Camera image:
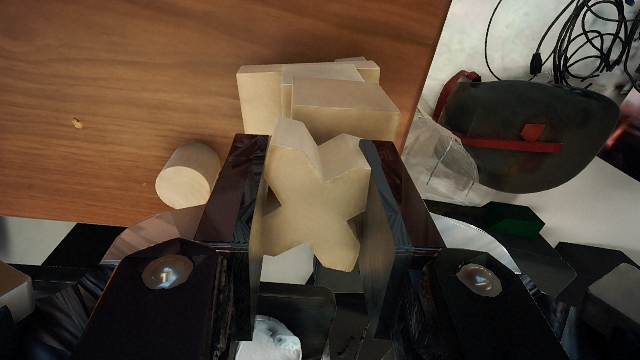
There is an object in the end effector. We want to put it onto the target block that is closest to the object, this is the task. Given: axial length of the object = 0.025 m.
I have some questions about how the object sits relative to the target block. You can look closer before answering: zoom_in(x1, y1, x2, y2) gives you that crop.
zoom_in(190, 10, 460, 280)
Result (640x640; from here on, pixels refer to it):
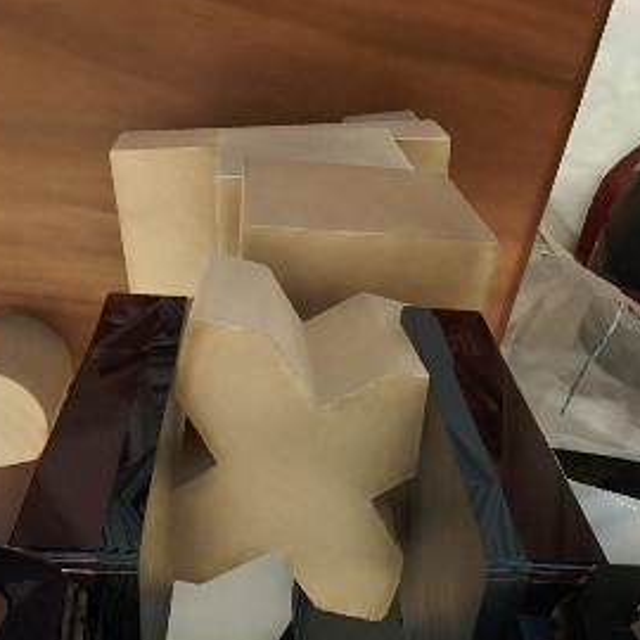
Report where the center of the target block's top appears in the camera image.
x=358, y=349
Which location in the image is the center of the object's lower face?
x=285, y=378
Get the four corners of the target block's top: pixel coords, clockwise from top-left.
x=241, y=223, x=504, y=241, x=456, y=454, x=229, y=445
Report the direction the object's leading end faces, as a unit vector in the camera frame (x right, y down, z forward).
[-0.06, -0.38, 0.92]
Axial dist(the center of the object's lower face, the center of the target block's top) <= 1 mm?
No
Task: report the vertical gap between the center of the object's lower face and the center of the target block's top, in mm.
5.4
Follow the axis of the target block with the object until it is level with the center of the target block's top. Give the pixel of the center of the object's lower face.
x=283, y=356
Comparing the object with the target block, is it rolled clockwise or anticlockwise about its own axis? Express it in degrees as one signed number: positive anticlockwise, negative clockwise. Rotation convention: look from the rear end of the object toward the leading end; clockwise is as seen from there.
-11
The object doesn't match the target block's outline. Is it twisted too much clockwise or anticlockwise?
clockwise
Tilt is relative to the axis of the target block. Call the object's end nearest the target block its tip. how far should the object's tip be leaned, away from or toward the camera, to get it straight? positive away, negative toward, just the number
-9°
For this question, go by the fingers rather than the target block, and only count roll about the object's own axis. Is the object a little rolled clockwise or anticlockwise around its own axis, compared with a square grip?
Clockwise
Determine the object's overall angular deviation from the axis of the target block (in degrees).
9
